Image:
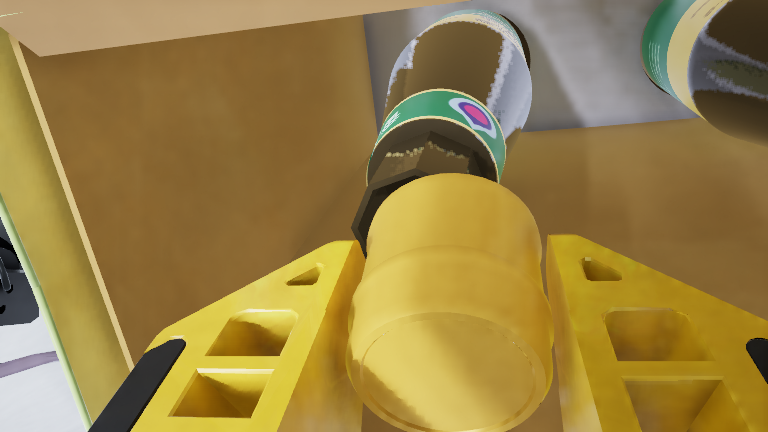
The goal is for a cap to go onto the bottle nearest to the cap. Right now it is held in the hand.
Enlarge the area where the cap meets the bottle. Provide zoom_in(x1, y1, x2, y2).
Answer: zoom_in(280, 80, 620, 420)
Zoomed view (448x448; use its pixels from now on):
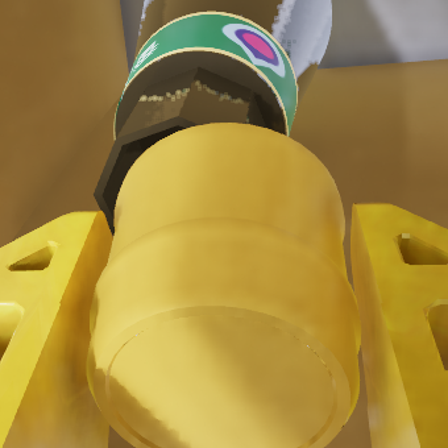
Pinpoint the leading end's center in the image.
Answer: x=227, y=217
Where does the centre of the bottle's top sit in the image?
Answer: x=177, y=200
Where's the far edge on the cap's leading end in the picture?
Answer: x=203, y=296
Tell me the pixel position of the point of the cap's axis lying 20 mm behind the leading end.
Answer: x=223, y=312
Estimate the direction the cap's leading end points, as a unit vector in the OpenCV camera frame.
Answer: [0.12, -0.58, 0.81]
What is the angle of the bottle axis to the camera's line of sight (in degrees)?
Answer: 25
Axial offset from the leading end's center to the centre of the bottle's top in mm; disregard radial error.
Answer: 8 mm
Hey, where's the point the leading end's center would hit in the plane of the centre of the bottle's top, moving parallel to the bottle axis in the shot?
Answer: x=231, y=197
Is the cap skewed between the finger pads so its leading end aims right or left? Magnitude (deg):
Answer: 0°
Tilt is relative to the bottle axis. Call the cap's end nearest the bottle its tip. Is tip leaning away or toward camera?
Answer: toward
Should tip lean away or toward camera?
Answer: away
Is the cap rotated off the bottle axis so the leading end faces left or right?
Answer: left
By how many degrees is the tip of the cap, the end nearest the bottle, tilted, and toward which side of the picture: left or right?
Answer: 5° to the left
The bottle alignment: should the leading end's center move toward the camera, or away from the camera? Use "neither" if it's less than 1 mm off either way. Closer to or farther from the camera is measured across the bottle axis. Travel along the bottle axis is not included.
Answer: away
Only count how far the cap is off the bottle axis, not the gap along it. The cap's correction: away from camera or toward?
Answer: Away from the camera.
